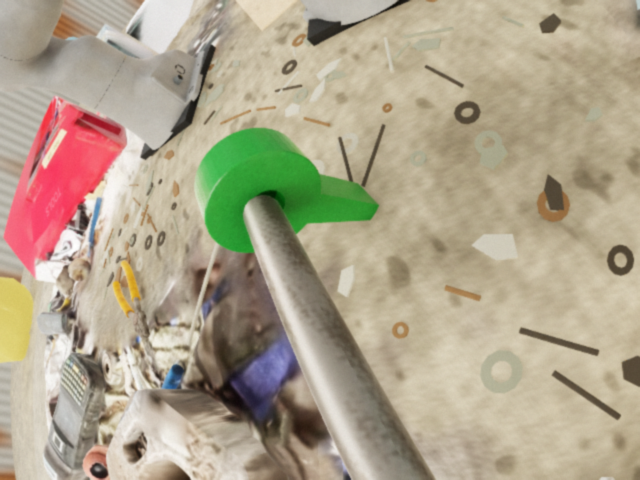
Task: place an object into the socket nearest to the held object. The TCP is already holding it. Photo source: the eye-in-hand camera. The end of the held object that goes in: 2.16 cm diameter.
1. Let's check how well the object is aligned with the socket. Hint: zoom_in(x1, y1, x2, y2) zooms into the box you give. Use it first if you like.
zoom_in(180, 150, 330, 300)
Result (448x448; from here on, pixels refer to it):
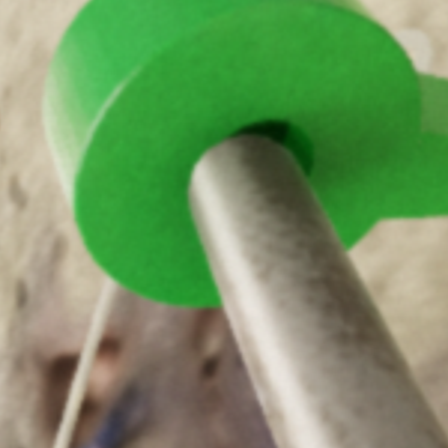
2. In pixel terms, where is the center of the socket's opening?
(258, 170)
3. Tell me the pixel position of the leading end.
(242, 181)
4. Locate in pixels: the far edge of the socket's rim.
(280, 207)
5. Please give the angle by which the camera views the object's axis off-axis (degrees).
35.1°
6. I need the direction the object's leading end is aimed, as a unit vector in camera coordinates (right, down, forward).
[-0.37, -0.59, 0.72]
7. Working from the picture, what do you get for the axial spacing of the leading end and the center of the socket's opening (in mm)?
2.7 mm
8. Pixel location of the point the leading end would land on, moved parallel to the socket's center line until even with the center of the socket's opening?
(237, 172)
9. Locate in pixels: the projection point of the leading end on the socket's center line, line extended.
(263, 178)
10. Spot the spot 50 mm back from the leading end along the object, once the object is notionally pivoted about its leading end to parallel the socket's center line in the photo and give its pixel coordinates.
(356, 375)
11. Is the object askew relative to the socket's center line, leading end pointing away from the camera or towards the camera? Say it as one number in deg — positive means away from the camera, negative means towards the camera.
8.7
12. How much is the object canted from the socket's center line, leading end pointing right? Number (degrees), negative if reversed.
3.4
